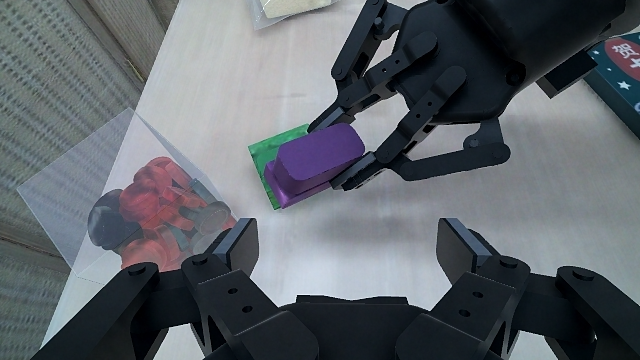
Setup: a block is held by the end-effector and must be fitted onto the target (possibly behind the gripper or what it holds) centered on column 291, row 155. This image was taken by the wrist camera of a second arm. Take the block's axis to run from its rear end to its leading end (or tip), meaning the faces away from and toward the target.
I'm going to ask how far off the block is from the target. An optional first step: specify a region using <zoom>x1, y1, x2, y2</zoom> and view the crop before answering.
<zoom>230, 60, 450, 280</zoom>
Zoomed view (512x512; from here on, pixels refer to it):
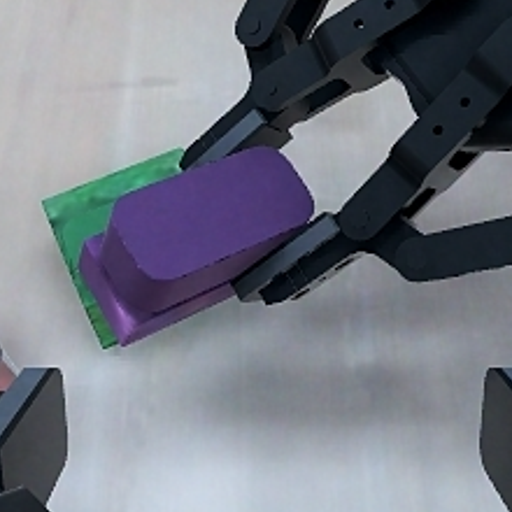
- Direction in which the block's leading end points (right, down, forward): [-0.27, 0.42, 0.87]
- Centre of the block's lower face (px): (184, 269)

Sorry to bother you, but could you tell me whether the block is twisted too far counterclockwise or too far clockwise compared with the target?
Counterclockwise

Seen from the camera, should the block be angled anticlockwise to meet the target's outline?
No

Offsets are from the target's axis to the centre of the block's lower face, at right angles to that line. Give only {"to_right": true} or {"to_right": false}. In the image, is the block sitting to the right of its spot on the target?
{"to_right": true}

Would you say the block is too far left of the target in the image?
No
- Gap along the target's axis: 14.1 mm
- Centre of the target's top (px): (142, 222)
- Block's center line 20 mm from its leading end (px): (200, 240)

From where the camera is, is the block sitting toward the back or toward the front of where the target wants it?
front

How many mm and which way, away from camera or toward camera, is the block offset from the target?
31.3 mm toward the camera.
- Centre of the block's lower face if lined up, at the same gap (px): (136, 199)

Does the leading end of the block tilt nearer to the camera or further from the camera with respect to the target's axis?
Further

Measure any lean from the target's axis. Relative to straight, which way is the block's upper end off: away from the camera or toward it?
Its upper end is off toward the camera.
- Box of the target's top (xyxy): [61, 174, 222, 274]

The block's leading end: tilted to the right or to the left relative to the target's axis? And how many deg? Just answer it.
18° left

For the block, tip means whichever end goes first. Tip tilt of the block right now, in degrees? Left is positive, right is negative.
+18°

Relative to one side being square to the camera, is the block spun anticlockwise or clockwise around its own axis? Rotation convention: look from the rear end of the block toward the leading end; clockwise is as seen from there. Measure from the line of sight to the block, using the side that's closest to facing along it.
Clockwise
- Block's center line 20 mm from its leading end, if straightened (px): (178, 235)
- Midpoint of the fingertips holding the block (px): (232, 232)
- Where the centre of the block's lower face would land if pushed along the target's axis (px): (187, 289)
